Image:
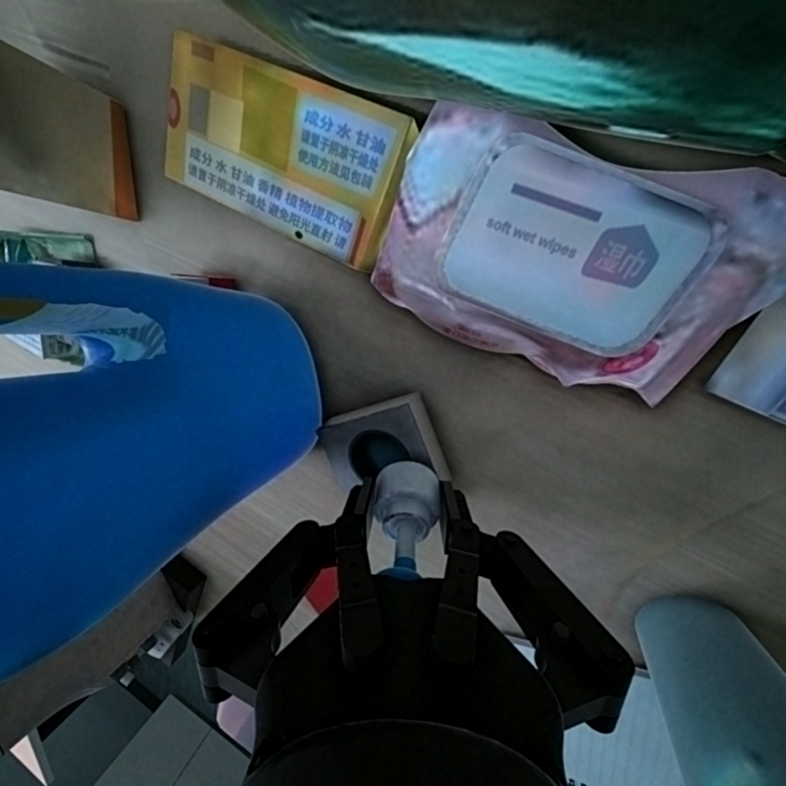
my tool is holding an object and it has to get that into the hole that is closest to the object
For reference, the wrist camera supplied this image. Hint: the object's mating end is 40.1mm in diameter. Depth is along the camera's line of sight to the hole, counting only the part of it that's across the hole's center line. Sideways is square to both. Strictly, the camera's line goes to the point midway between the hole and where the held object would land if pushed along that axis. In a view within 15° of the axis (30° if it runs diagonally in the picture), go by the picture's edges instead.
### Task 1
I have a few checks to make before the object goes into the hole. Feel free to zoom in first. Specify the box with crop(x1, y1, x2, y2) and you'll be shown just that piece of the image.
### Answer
crop(300, 410, 550, 660)
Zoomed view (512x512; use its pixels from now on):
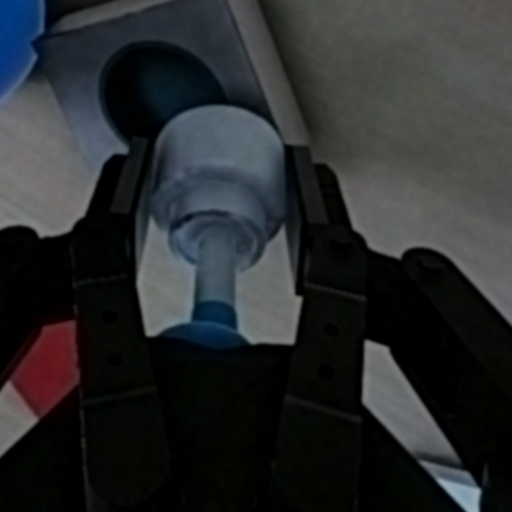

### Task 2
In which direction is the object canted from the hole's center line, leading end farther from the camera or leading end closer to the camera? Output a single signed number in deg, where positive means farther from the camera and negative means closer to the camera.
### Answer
-1.3

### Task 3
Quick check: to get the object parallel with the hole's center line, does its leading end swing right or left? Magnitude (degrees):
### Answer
18.0 degrees right

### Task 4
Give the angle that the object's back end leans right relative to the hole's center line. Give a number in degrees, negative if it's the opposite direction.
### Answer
18.0
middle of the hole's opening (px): [161, 104]
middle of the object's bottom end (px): [219, 155]
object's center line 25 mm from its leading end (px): [217, 221]
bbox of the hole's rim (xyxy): [104, 46, 221, 160]
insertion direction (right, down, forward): [0.33, -0.29, 0.90]
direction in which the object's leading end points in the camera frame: [0.06, -0.46, 0.89]
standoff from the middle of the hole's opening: 6 mm
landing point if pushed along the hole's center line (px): [225, 143]
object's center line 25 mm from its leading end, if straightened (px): [193, 207]
